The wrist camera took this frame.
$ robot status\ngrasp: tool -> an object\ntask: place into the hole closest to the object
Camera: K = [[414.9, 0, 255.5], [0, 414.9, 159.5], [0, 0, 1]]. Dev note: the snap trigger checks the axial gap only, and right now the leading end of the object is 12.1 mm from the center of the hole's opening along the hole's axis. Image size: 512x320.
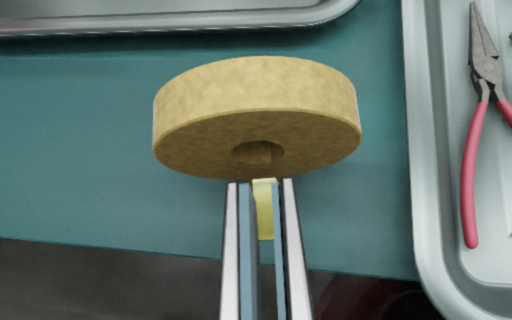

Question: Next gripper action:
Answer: Tilt the object's rear end 6° to the near side, pivoting on its leading end. Shift the object 2.7 mm left. Then push it straight in.
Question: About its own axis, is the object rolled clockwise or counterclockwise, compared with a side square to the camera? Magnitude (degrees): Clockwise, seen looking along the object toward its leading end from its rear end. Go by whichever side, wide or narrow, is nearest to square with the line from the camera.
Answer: Counterclockwise, 5°
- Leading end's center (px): (267, 183)
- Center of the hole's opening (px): (257, 153)
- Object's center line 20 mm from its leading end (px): (271, 239)
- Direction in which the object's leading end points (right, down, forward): [-0.07, -0.98, 0.21]
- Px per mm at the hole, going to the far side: 0.9
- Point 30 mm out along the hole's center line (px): (263, 233)
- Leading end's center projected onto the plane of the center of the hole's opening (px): (265, 152)
